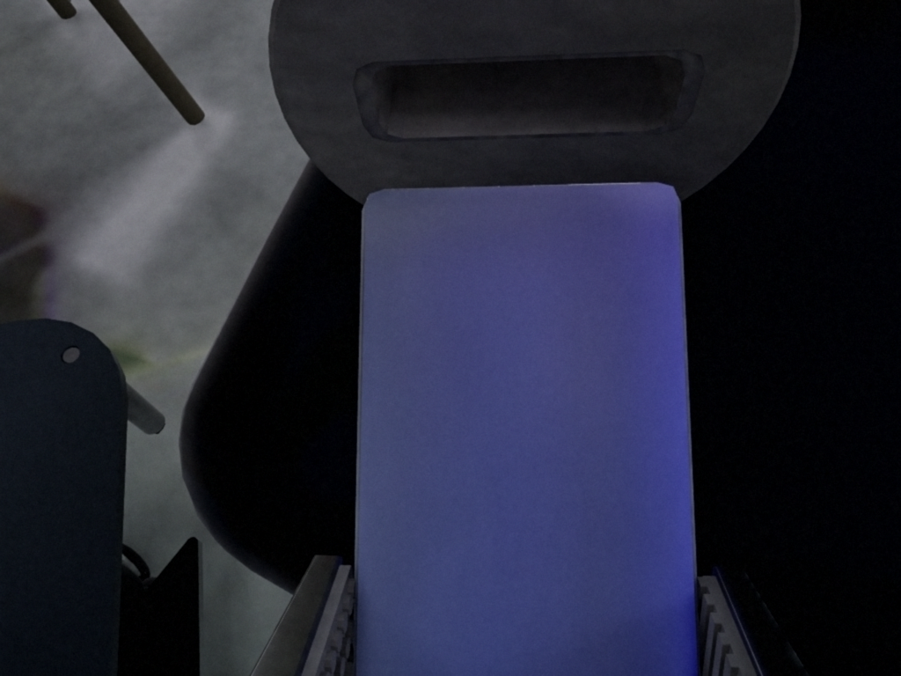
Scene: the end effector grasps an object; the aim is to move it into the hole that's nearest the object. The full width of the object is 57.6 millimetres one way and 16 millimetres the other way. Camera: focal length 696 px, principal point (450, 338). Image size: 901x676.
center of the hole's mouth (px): (524, 99)
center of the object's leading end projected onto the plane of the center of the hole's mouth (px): (516, 109)

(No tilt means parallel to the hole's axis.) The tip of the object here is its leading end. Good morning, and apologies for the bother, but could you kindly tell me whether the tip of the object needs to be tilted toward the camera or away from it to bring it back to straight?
Away
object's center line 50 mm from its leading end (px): (520, 463)
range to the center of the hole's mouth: 14.8 cm
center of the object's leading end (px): (517, 193)
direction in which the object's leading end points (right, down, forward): [0.00, -0.99, 0.13]

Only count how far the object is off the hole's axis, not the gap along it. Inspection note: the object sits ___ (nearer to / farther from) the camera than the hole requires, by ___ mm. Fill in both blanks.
Farther from, 2.3 mm

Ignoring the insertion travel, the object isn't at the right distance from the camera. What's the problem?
It's too far from the camera.
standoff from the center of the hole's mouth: 21.9 mm
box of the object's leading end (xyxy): [365, 175, 677, 208]

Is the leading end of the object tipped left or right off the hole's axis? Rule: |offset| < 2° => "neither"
neither

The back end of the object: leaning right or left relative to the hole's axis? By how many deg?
left, 1°
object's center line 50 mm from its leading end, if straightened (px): (522, 447)
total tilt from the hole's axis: 21°
